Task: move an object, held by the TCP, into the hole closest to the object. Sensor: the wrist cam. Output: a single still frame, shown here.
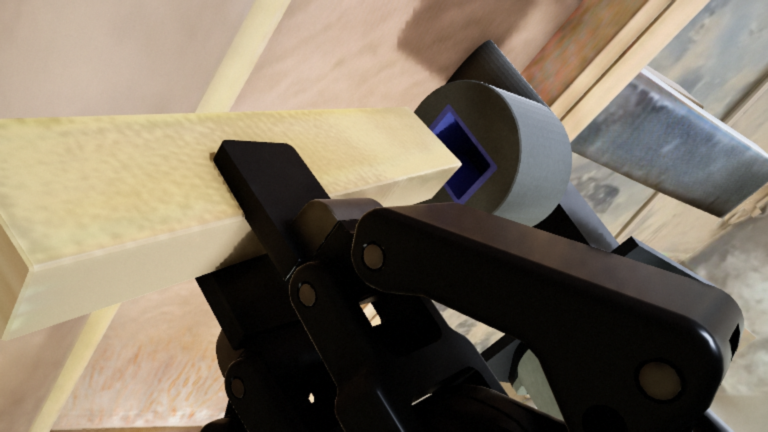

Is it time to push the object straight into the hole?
Not yet. Swing the object's tail end 9 degrees toward the top of the picture and 14 degrees to the far side, pivoting on its leading end. Shift the object 1.5 mm toward the top of the picture and 4.6 mm to the far side. Then push it straight in.
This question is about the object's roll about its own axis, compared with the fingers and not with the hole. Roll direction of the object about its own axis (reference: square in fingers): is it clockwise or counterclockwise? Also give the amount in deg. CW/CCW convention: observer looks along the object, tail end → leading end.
2 degrees clockwise
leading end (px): (419, 152)
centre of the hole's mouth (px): (453, 155)
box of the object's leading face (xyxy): [379, 105, 463, 199]
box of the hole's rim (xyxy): [420, 111, 491, 200]
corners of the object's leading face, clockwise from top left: (407, 105), (463, 163), (431, 199), (379, 142)
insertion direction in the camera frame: [0.69, 0.03, 0.72]
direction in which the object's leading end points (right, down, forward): [0.53, -0.18, 0.83]
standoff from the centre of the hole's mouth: 29.2 mm
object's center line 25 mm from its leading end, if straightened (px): (377, 145)
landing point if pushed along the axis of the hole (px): (461, 160)
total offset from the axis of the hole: 4.8 mm
